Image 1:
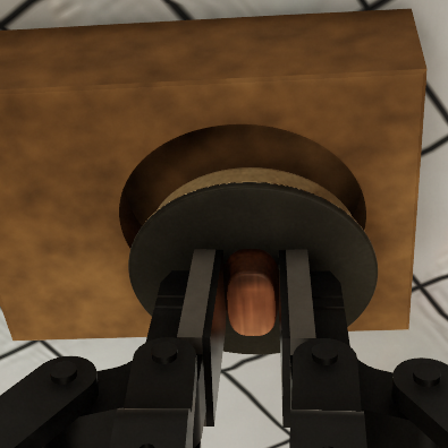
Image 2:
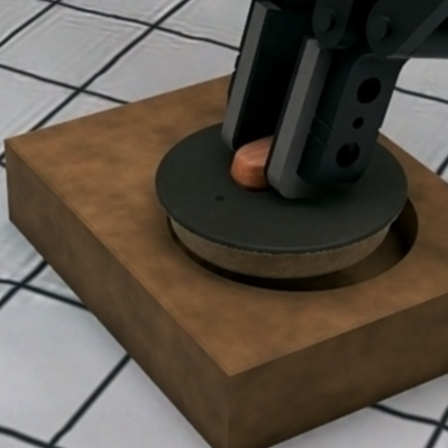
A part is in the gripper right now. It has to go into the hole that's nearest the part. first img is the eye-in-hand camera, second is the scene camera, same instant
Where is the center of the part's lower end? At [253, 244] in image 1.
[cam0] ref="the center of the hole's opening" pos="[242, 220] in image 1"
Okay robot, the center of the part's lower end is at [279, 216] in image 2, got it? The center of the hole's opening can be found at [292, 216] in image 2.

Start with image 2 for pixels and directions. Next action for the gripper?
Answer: Move the part 3.0 mm right and 5.1 mm away from the camera. Then push it straight in.
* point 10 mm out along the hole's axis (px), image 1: [241, 249]
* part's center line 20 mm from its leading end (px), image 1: [251, 306]
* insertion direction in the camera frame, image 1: [0.03, -0.62, 0.79]
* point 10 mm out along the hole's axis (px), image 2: [293, 182]
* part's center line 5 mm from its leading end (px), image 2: [280, 199]
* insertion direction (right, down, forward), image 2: [-0.01, 0.83, 0.55]
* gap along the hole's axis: 3.1 mm
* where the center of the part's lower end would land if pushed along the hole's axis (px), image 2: [279, 227]
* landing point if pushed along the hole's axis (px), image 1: [253, 235]
